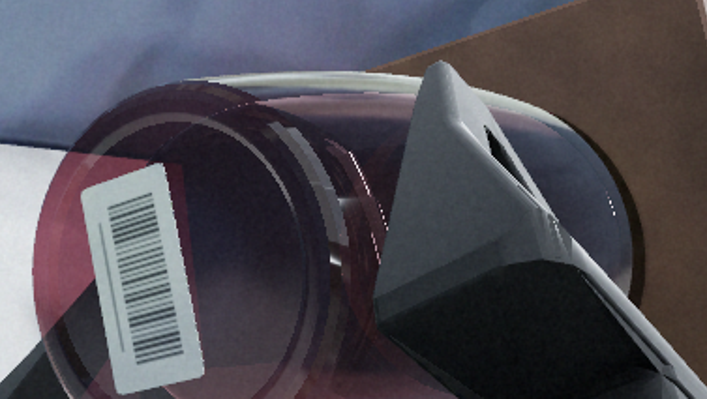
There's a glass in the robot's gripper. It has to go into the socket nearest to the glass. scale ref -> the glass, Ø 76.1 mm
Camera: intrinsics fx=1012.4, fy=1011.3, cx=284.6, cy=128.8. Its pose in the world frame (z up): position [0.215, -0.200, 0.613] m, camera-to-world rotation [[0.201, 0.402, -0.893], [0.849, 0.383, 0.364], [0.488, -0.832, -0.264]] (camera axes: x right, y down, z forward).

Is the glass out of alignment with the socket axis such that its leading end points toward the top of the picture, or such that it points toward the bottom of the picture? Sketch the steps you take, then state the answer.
Leading end at (470,250)
50 mm back along its center line: (386,255)
If it were straight, that would be at (359,248)
The difference has a component of 7.1 px toward the bottom of the picture
At about 4.97 px/mm, that's 7.1 / 4.97 = 1.4 mm
Its back end leans asin(1.4 / 50) = 2° that way, so its leading end points toward the top of the picture
Answer: Up

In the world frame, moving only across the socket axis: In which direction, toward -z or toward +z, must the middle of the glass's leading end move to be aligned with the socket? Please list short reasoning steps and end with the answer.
Move toward the bottom of the picture ≈ 1.4 mm, along [0.50, 0.33, -0.80]
Move further from the camera ≈ 0.4 mm, along [-0.67, -0.44, -0.60]
z: 1.4 × -0.8 + 0.4 × -0.6 = -1.4 mm
Answer: -z

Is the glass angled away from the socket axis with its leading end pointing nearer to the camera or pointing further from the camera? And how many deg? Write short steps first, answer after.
If it were straight, the glass would be seen about 27° from end-on
It's seen about 19° from end-on
Its back end leans 27 - 19 = 8° nearer to the camera, so its leading end points further from the camera
Answer: 8° further

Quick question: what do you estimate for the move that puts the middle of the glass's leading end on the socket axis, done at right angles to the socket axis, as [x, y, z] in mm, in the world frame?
[0.4, 0.3, -1.4]

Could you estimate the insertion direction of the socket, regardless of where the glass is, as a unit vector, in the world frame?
[-0.55, 0.84, 0.00]

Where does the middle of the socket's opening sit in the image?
(488,255)

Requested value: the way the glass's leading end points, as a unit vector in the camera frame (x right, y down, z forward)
[0.50, 0.08, 0.86]

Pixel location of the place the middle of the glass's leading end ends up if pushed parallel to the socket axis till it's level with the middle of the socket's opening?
(489,250)

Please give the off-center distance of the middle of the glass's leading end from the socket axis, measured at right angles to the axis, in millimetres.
1.4
